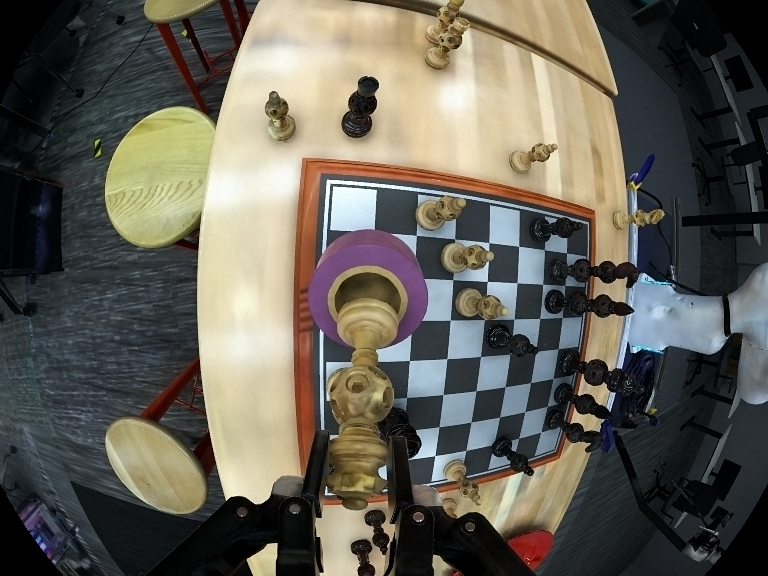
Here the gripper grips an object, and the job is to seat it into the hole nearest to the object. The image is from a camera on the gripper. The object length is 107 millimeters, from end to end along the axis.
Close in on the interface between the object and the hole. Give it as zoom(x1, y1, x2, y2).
zoom(220, 206, 590, 576)
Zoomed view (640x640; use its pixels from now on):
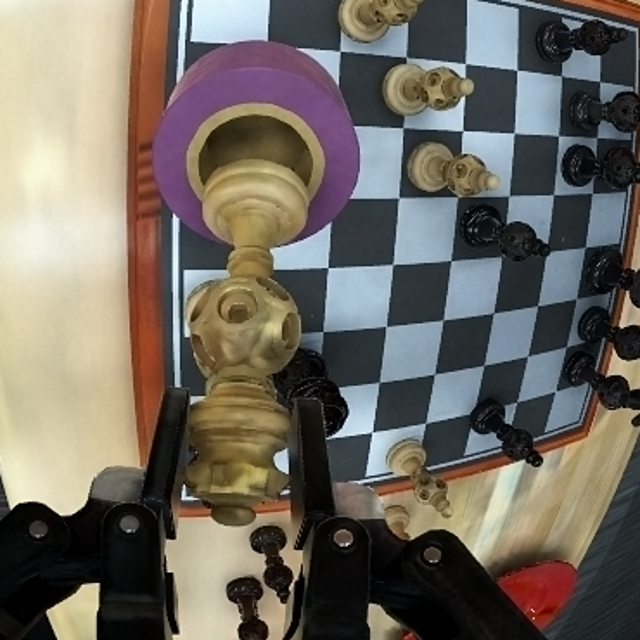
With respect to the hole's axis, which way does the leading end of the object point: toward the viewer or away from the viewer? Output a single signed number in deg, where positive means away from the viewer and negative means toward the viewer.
-15
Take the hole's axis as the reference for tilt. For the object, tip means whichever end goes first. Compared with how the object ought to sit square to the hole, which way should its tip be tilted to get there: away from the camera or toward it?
Away from the camera
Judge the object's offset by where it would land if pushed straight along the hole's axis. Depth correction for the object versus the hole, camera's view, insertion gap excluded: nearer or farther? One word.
nearer
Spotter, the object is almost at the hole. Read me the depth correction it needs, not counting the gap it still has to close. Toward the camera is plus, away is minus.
+5.5 mm
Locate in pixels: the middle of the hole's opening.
(255, 168)
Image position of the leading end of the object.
(256, 196)
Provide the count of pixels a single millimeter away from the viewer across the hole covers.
2.4
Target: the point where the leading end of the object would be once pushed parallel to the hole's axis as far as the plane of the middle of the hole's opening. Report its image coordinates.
(256, 181)
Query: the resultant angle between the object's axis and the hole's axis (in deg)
15°
